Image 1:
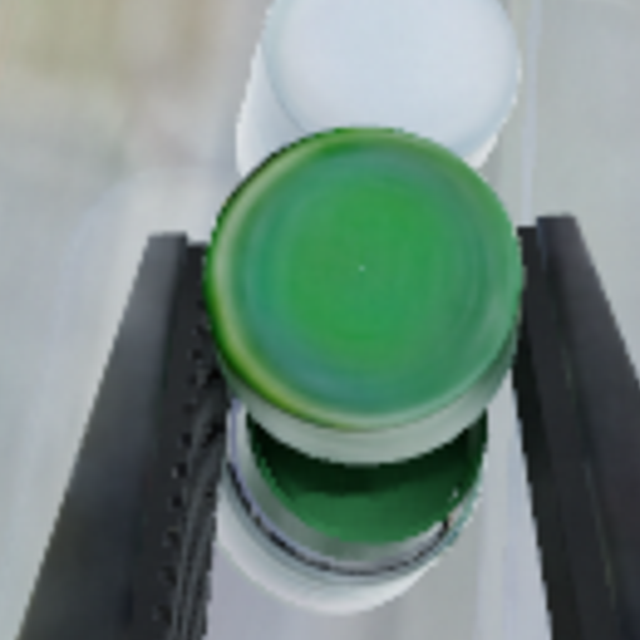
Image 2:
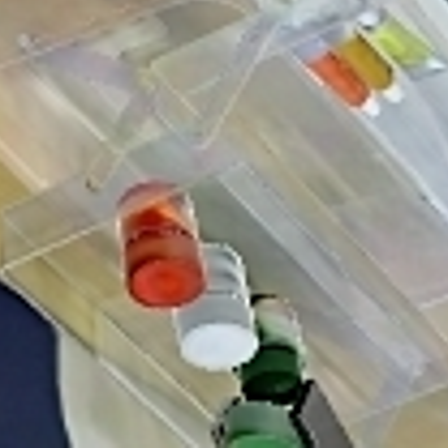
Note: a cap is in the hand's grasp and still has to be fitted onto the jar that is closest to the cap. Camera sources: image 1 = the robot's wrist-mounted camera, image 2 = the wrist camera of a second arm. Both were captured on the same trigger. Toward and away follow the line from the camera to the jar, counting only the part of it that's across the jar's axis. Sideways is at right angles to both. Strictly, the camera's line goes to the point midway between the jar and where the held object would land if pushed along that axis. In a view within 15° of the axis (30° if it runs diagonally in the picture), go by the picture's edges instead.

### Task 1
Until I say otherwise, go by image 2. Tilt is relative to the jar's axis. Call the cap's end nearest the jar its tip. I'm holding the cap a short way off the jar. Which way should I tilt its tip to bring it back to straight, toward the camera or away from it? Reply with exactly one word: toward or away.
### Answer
away
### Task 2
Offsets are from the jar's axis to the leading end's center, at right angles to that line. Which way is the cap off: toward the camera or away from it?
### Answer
Toward the camera, 5.5 mm.
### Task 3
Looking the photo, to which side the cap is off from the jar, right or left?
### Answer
Left
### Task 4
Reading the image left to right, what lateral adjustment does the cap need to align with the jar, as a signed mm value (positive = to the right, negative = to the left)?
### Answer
+6.1 mm
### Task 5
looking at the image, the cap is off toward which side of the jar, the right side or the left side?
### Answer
the left side
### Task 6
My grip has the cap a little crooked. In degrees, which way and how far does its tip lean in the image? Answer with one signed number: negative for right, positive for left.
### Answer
-11°
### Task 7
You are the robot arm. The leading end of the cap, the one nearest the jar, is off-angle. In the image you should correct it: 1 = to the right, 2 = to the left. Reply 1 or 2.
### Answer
2
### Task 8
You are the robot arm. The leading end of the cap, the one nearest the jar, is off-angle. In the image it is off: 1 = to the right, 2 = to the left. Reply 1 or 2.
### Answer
1
